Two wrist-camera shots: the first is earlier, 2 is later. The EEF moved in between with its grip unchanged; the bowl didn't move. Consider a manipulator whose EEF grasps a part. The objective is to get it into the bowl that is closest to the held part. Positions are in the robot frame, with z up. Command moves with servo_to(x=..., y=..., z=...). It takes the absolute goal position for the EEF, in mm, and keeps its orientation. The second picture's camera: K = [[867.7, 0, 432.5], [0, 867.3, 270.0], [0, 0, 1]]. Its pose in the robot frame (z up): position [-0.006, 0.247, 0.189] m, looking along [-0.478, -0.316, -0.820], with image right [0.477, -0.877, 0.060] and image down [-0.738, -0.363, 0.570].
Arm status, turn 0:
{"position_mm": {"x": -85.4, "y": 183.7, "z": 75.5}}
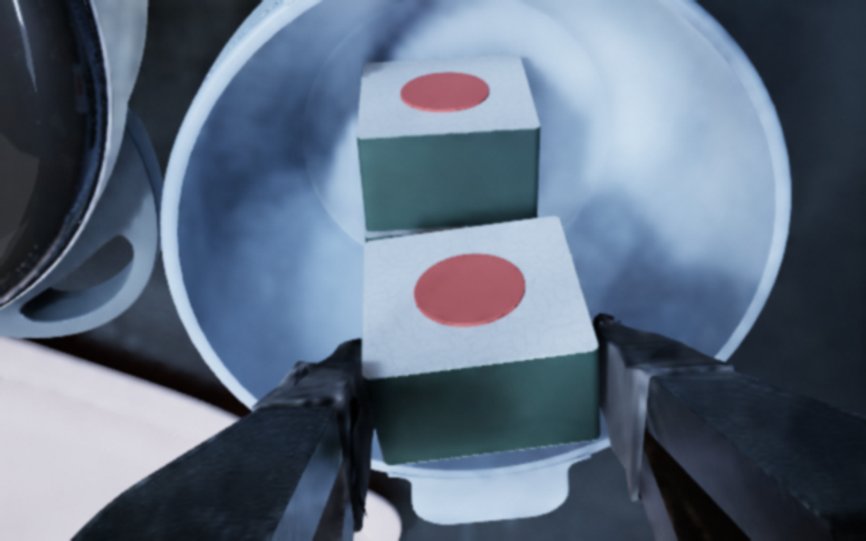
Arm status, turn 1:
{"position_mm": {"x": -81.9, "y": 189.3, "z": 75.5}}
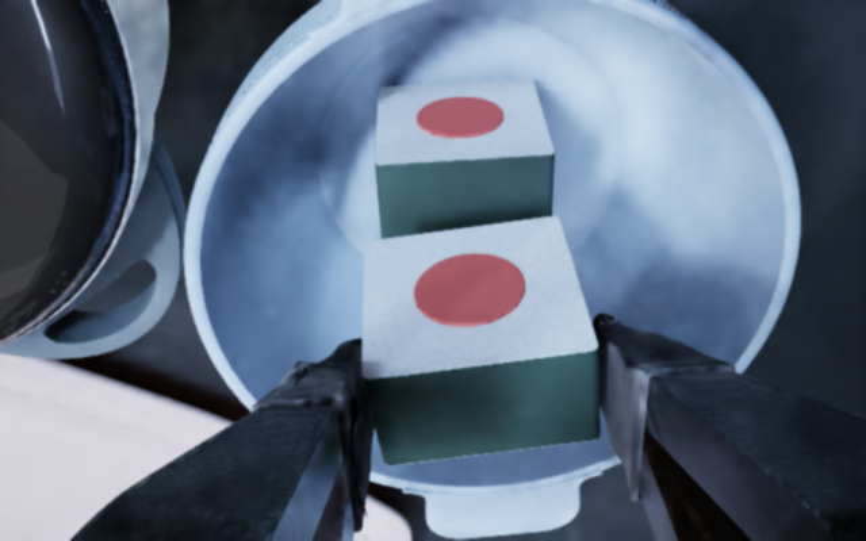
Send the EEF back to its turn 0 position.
servo_to(x=-85.4, y=183.7, z=75.5)
